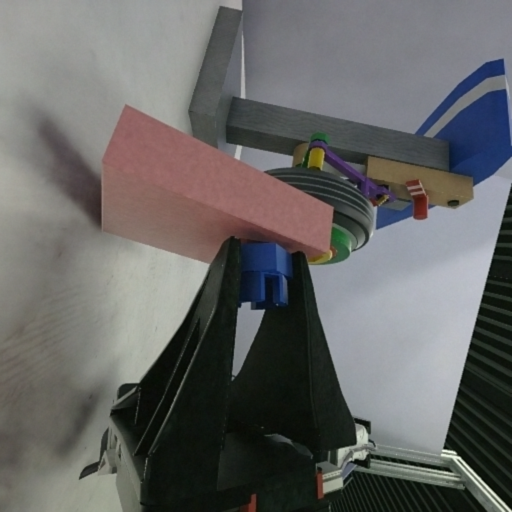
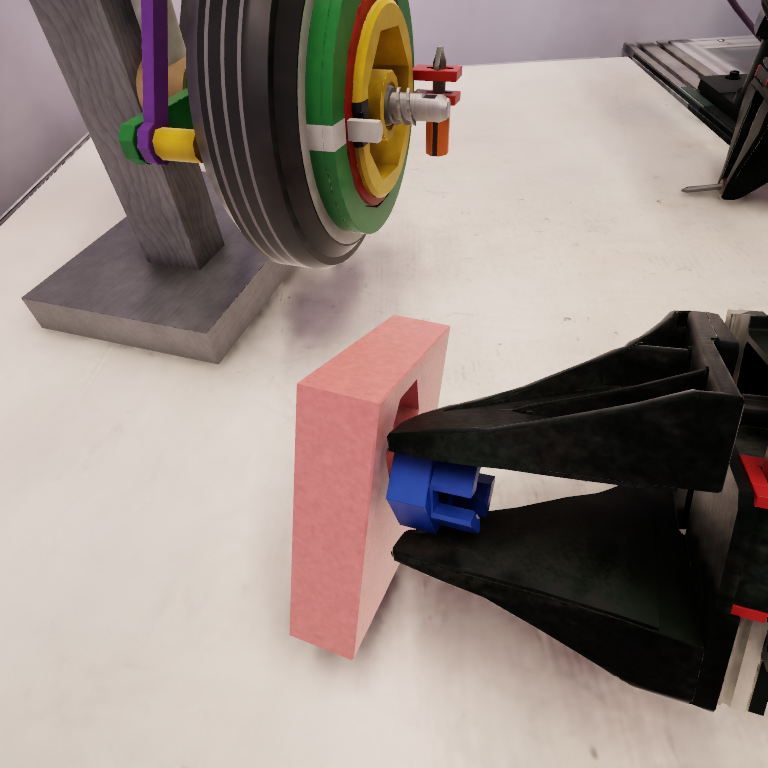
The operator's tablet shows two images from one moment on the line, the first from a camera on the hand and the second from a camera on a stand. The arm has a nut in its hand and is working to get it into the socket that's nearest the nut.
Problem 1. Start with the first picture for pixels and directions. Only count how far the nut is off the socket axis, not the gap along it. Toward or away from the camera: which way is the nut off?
Toward the camera
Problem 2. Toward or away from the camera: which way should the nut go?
Away from the camera
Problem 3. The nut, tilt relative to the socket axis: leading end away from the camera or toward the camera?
away
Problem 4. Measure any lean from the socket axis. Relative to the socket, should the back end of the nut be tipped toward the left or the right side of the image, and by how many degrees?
Toward the left side, 11 degrees
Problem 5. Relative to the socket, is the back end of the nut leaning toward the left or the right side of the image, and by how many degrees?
Toward the right side, 11 degrees
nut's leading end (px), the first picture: [256, 254]
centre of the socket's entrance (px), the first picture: [258, 251]
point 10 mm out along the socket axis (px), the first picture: [255, 269]
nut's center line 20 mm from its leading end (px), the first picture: [256, 296]
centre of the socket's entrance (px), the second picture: [403, 430]
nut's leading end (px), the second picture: [408, 470]
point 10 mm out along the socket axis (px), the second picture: [432, 438]
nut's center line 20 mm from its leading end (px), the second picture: [471, 483]
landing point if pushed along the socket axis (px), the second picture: [389, 465]
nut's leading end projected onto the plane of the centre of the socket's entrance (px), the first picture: [258, 242]
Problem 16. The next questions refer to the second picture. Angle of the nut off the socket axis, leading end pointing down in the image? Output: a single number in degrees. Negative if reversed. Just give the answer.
4
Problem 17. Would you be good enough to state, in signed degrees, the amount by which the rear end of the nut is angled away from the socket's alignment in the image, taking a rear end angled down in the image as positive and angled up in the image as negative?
-4°
